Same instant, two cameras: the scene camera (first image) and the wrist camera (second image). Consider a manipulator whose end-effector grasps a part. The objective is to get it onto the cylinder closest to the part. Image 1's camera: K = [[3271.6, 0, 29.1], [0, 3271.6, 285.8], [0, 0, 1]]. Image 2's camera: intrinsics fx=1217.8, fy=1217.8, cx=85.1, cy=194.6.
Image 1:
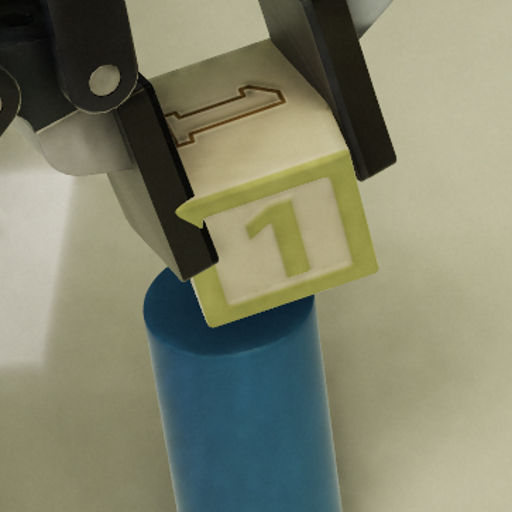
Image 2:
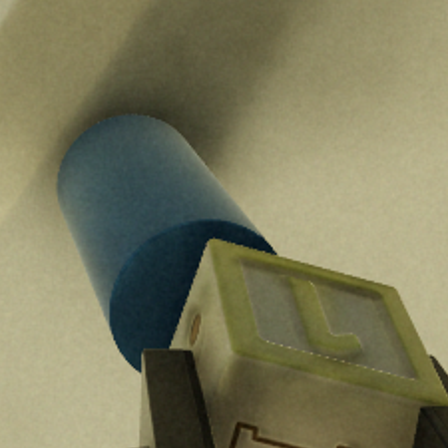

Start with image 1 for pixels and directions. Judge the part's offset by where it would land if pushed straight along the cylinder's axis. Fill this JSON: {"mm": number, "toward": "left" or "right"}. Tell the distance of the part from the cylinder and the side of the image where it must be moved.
{"mm": 8.2, "toward": "left"}
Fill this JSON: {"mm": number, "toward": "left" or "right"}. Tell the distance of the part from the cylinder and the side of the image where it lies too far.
{"mm": 8.2, "toward": "right"}
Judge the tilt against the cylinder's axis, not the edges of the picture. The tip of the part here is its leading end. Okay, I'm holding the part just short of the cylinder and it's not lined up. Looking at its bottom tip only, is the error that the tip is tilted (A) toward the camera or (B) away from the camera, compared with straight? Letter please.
B
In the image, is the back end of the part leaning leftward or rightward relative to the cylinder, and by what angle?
Leftward, 6°
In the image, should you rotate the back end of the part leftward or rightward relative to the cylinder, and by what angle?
Rightward, 6°
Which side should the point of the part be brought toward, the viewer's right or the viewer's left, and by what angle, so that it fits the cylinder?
The viewer's left, 6°
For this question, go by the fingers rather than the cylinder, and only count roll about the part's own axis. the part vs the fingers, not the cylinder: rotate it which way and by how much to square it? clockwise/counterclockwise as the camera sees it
counterclockwise, 14°
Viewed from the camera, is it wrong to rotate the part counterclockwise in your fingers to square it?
No
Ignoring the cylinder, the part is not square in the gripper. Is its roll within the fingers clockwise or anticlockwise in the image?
Clockwise
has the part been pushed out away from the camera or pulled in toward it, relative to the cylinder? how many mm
pushed out away from the camera, 1.2 mm
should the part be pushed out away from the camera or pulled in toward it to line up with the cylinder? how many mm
pulled in toward the camera, 1.2 mm
